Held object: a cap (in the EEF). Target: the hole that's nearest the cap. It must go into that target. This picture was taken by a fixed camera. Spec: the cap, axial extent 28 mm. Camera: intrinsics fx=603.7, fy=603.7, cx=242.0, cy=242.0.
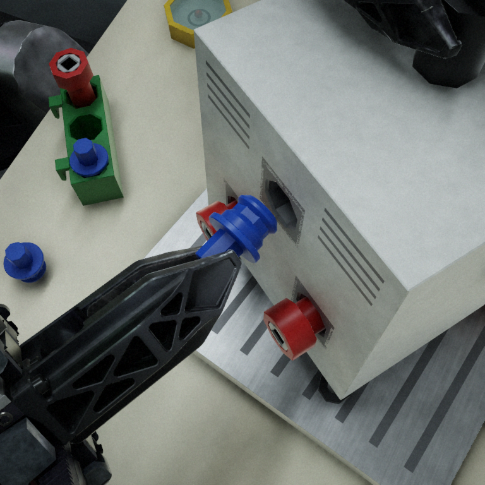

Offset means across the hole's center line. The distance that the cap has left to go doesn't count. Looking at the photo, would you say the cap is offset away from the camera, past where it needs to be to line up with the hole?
No

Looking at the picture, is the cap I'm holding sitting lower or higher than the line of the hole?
higher

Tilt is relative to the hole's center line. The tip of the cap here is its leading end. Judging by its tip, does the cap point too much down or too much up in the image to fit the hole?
up

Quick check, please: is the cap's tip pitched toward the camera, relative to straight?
Yes

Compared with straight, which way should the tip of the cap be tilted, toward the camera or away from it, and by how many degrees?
Away from the camera, 4°

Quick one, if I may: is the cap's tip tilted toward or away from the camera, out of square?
Toward
